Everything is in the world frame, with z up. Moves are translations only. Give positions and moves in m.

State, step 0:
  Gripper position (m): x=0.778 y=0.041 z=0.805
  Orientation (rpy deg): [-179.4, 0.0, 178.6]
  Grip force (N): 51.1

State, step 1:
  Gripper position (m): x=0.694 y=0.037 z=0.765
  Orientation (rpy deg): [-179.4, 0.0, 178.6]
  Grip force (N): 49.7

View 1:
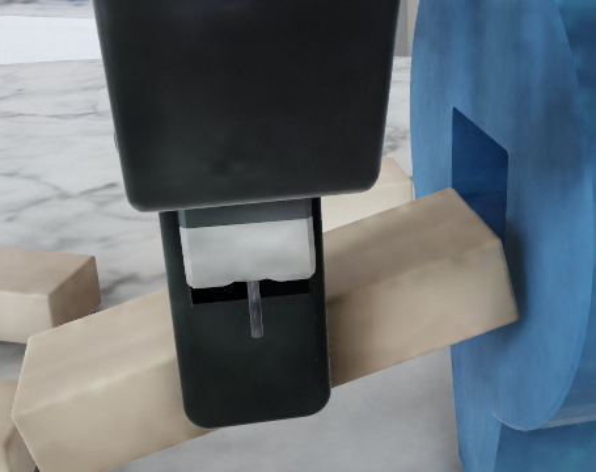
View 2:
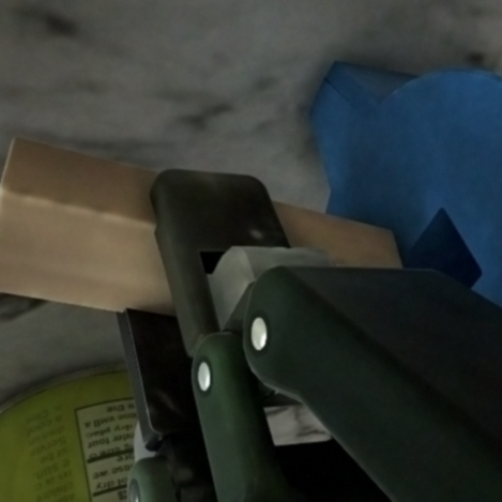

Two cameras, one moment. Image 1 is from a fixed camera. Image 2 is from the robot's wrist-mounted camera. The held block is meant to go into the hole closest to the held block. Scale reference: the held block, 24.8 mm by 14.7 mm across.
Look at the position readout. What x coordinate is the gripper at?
0.694 m
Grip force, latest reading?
49.7 N
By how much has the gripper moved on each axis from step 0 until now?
x=-0.084 y=-0.004 z=-0.040
